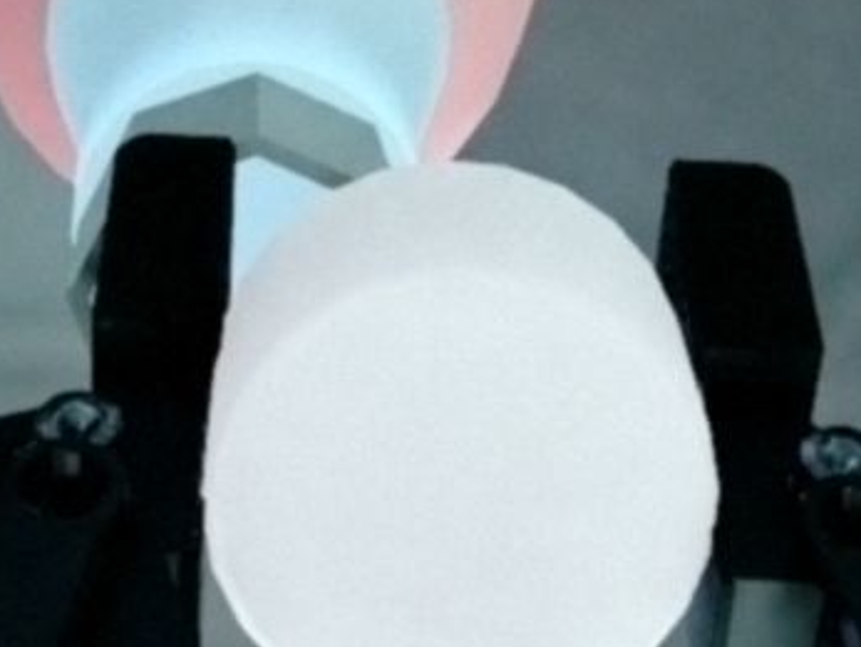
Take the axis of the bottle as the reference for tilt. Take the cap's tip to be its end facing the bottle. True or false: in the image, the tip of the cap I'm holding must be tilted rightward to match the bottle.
False
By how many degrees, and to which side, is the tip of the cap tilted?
2° to the right
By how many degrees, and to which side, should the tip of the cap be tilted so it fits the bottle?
2° to the left
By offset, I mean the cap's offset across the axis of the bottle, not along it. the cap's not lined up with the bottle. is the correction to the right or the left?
to the left
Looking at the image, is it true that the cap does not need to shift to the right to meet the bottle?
Yes
